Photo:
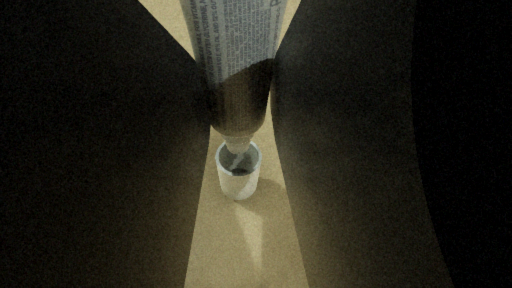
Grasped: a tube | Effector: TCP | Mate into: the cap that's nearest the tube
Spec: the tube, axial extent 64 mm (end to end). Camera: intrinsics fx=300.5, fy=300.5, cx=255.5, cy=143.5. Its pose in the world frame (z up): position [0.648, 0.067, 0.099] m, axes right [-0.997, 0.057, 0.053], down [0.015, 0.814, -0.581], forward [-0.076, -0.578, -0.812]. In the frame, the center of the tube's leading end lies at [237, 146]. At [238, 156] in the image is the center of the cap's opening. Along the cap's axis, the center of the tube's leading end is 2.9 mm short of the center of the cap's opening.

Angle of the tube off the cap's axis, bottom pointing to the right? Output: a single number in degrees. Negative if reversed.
0.8

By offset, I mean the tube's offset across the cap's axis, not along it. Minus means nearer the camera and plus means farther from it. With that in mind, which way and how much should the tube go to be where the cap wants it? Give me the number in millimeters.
-1.8 mm

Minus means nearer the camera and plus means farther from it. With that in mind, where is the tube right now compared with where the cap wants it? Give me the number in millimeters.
+1.8 mm

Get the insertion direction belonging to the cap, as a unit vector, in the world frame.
[0.00, 0.00, -1.00]

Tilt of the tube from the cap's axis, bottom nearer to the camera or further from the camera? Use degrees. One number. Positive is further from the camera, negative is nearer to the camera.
1.5

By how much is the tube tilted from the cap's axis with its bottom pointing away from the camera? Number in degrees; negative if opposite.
1.5

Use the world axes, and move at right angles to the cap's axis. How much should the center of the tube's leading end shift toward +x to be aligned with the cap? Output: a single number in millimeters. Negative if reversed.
-0.2

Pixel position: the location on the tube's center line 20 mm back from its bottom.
[237, 104]

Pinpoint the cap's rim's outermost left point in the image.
[218, 156]

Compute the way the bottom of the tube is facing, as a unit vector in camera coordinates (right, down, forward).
[-0.04, 0.56, 0.83]

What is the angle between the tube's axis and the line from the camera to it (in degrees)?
33.6

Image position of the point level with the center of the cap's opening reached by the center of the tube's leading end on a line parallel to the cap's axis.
[237, 151]

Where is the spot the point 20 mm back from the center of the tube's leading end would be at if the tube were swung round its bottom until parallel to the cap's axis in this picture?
[238, 103]

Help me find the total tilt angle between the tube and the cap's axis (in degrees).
1.7
